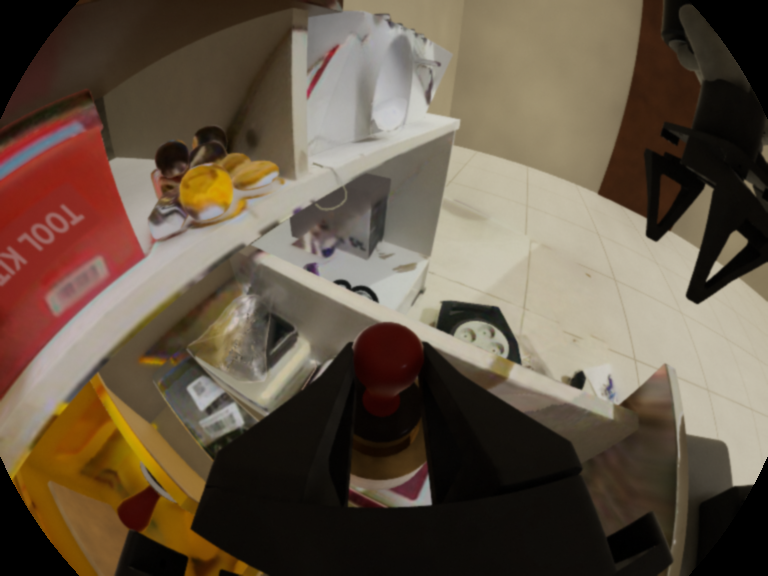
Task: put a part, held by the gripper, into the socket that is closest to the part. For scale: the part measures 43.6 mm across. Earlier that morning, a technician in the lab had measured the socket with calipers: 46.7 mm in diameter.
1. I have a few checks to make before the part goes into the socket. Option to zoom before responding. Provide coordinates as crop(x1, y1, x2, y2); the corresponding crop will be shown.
crop(250, 260, 480, 490)
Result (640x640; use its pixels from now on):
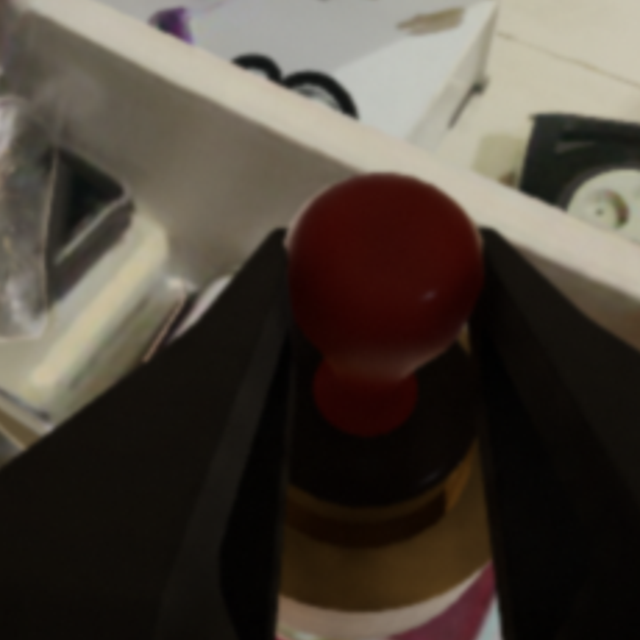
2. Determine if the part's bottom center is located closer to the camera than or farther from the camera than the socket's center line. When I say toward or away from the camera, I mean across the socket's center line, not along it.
farther
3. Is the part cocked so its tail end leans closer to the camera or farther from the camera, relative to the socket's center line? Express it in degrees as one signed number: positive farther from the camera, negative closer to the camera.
-4
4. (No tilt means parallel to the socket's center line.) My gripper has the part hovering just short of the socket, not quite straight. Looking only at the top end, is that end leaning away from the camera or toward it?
Toward the camera.
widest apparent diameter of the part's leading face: 220 px
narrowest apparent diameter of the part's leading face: 200 px
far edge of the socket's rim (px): (372, 342)
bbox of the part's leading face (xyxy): [250, 323, 470, 523]
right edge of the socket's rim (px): (473, 453)
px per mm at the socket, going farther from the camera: 4.4
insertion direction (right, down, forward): [-0.07, 0.74, 0.67]
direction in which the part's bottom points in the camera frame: [-0.06, 0.70, 0.72]
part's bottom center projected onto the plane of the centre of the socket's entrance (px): (359, 428)
